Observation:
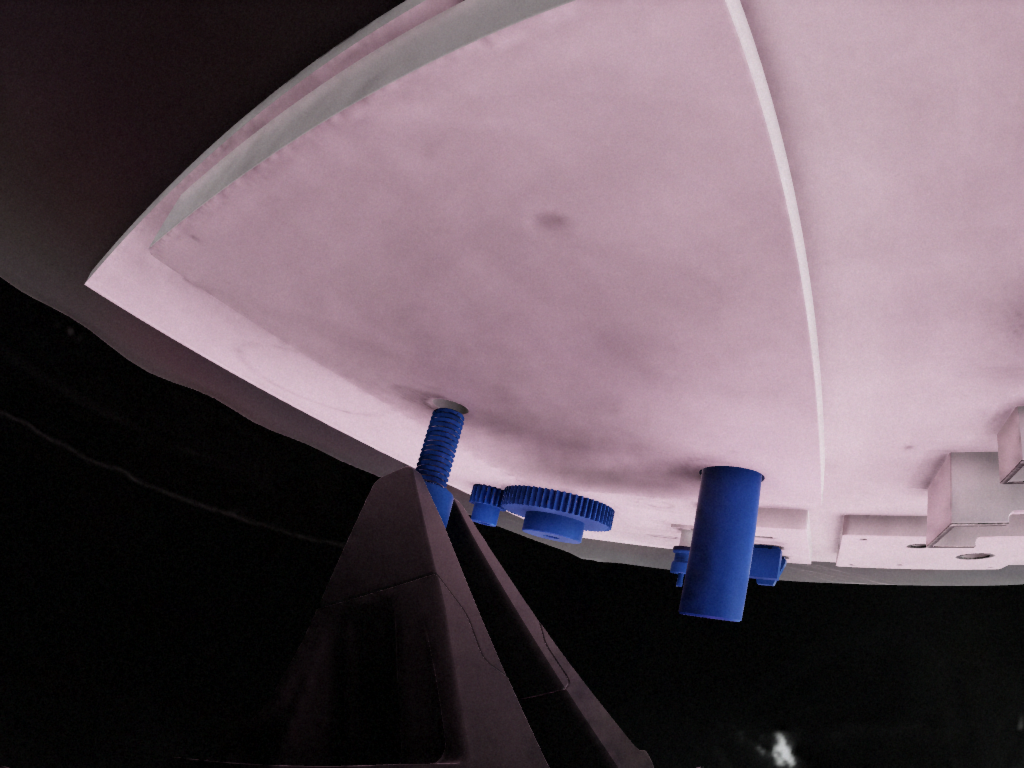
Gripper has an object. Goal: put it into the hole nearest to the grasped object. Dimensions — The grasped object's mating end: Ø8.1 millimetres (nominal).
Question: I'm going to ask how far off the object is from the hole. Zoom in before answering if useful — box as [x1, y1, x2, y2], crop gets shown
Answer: [370, 360, 530, 520]
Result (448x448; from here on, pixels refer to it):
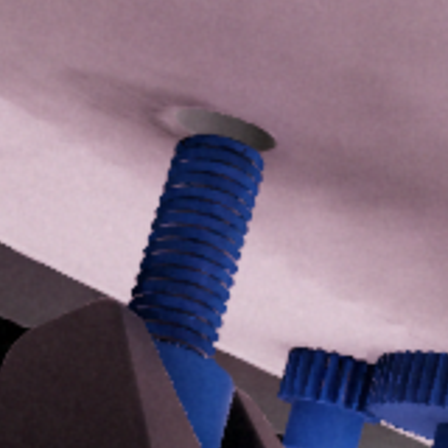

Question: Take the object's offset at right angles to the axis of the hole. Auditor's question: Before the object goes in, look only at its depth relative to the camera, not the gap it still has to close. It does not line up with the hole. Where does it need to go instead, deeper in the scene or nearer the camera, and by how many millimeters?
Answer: Nearer the camera, 2.6 mm

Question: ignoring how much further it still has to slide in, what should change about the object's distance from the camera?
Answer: make it closer

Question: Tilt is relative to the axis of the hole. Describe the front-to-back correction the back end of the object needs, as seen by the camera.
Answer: Leaning away from the camera
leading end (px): (220, 156)
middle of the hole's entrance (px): (224, 131)
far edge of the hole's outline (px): (220, 145)
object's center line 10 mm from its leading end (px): (191, 257)
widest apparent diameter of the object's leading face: 92 px
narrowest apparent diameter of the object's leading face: 41 px
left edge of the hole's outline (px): (174, 116)
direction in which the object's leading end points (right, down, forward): [0.19, -0.83, 0.53]
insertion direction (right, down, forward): [0.24, -0.90, 0.36]
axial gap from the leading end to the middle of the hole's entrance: 0.15 cm
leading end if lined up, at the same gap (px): (219, 147)
